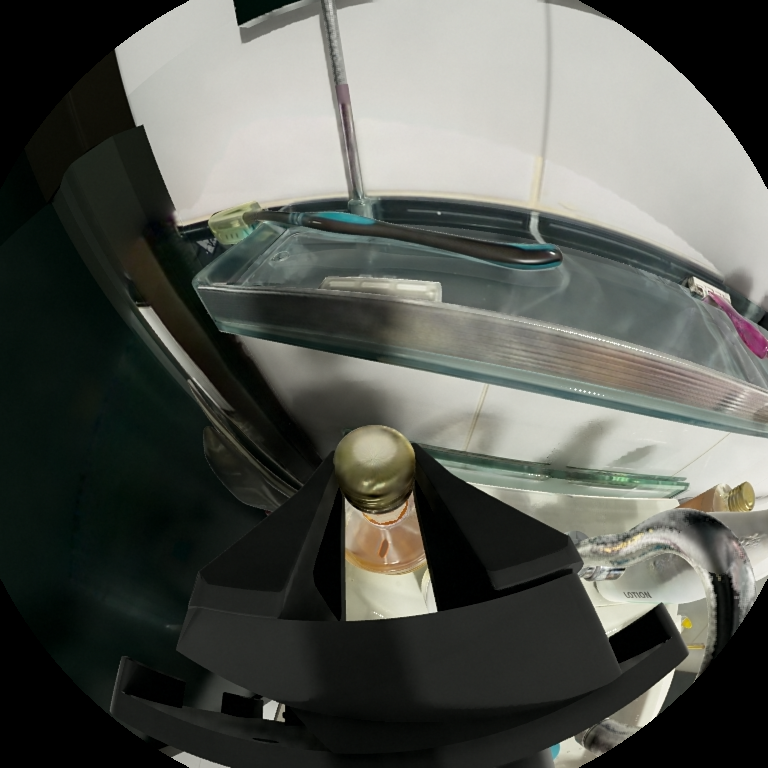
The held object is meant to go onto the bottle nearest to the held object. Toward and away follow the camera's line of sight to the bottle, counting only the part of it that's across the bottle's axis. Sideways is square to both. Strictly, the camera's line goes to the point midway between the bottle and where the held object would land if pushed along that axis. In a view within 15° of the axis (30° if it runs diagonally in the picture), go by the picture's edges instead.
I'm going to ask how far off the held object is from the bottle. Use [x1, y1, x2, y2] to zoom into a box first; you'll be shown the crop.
[320, 440, 440, 560]
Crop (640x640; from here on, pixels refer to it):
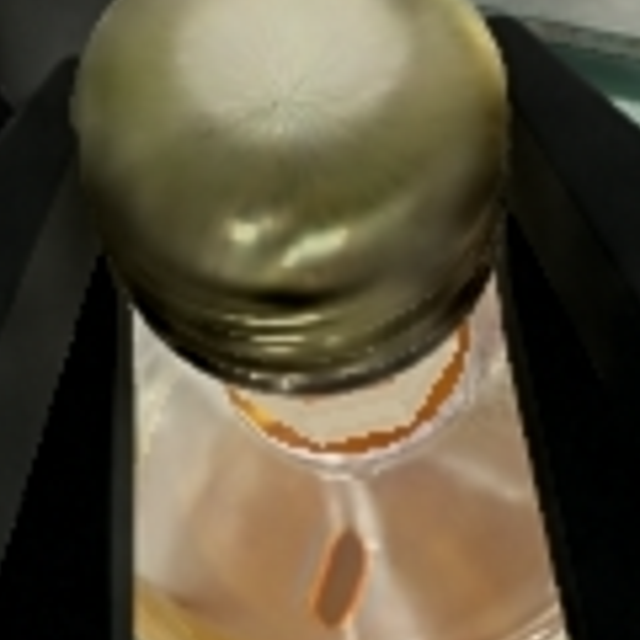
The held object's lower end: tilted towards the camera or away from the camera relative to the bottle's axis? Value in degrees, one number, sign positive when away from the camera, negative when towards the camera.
-1
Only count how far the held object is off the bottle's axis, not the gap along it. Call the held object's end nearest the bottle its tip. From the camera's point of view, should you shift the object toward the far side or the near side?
The far side
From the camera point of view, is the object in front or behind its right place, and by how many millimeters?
In front, 2.7 mm
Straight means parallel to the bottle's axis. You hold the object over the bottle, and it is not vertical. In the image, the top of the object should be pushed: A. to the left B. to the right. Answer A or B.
A
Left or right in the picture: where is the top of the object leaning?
Right
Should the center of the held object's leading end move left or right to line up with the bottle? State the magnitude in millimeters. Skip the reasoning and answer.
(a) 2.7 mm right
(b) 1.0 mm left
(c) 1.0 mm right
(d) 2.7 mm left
b
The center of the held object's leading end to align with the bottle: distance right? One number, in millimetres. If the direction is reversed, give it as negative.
-1.0
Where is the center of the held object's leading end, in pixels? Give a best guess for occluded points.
[305, 209]
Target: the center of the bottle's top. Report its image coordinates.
[325, 294]
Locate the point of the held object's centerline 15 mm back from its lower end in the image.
[297, 125]
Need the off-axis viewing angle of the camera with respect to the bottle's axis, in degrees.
16 degrees
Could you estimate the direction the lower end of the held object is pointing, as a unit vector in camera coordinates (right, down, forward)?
[0.01, 0.64, 0.77]
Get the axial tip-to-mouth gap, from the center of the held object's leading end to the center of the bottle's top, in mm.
32.4 mm
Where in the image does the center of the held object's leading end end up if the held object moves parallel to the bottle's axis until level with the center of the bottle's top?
[346, 316]
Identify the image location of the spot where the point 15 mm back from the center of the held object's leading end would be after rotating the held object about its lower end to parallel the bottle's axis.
[278, 138]
